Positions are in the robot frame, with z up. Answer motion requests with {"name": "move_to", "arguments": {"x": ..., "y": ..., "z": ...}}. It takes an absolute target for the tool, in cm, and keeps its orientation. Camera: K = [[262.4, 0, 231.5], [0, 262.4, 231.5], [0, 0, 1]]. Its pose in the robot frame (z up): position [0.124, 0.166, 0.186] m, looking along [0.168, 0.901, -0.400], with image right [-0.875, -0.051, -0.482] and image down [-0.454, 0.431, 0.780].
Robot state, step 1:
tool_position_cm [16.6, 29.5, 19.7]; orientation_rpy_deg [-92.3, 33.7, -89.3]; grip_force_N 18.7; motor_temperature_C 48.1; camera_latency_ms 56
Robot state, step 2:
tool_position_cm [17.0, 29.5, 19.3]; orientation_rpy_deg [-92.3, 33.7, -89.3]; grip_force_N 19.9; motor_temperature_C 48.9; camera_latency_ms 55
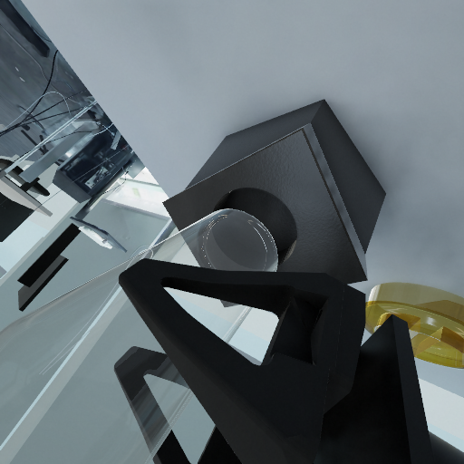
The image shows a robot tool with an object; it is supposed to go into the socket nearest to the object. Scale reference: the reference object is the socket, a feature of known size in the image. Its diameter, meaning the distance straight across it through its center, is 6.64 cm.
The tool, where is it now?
[17.0, 29.5, 19.3]
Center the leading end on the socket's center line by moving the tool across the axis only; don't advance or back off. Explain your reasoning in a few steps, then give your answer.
Now at [17.0, 29.5, 19.3]
Move by [-0.3, -1.1, -0.7]
x: 17.0 - 0.3 = 16.7
y: 29.5 - 1.1 = 28.4
z: 19.3 - 0.7 = 18.6
So: {"name": "move_to", "arguments": {"x": 16.7, "y": 28.4, "z": 18.6}}
